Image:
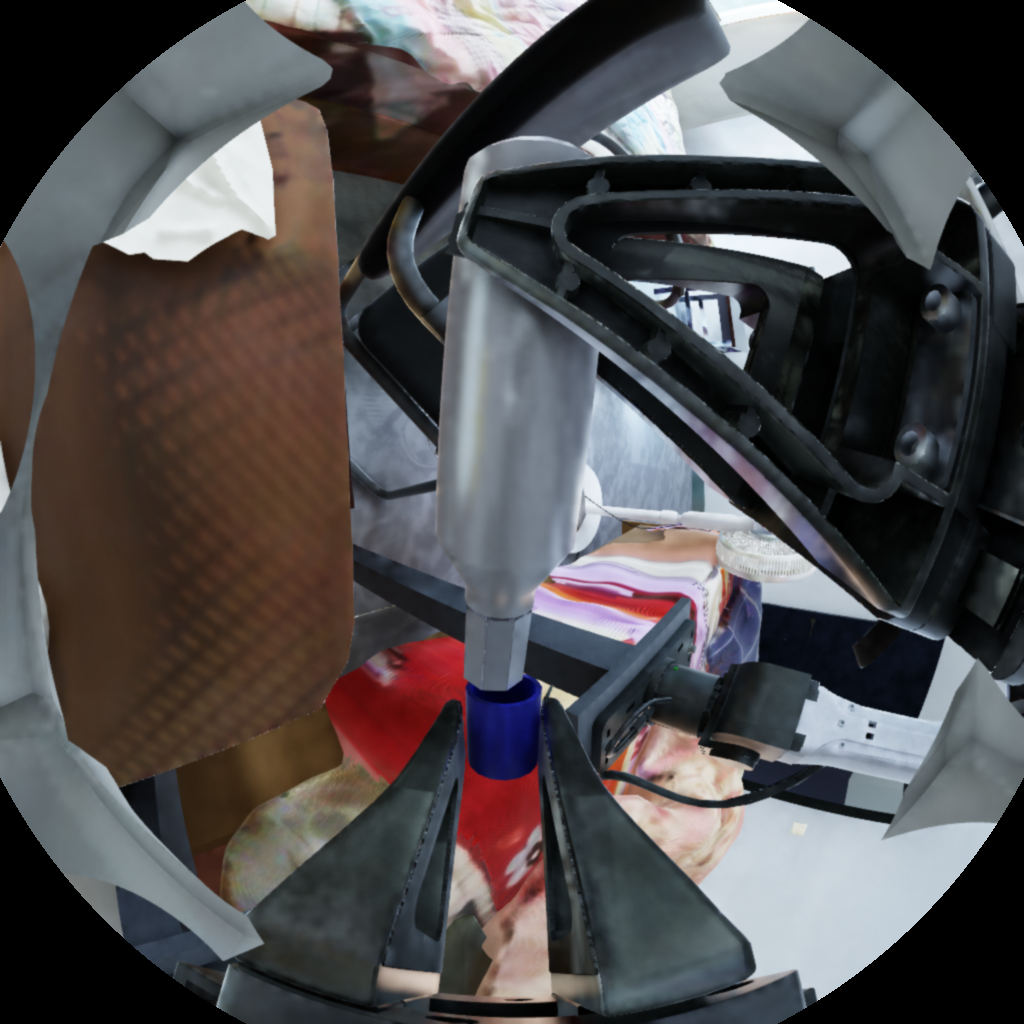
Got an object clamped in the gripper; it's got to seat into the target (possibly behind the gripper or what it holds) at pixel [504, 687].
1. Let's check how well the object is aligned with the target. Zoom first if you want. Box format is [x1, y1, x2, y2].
[340, 440, 650, 750]
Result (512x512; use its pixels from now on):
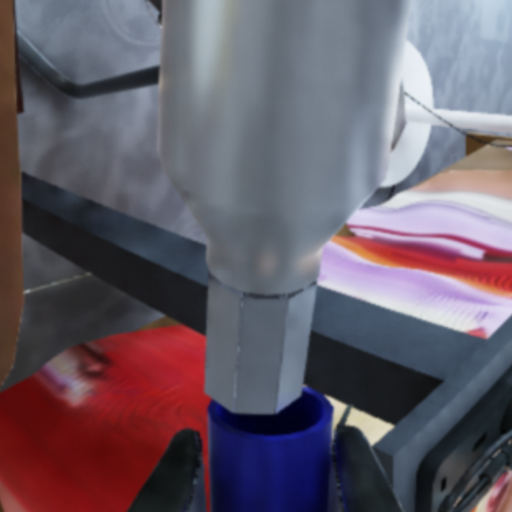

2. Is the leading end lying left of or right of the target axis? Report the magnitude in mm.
2.6 mm left

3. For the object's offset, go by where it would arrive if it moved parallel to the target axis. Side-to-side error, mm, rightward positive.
-2.6 mm

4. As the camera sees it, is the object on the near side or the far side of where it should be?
the near side

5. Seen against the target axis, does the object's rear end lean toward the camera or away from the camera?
Toward

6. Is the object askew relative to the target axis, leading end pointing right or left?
Left
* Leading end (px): (252, 381)
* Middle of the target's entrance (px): (271, 408)
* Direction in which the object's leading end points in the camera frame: [-0.09, 0.95, 0.31]
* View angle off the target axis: 61.4°
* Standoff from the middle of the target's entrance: 5.8 mm
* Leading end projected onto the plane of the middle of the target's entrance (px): (252, 418)
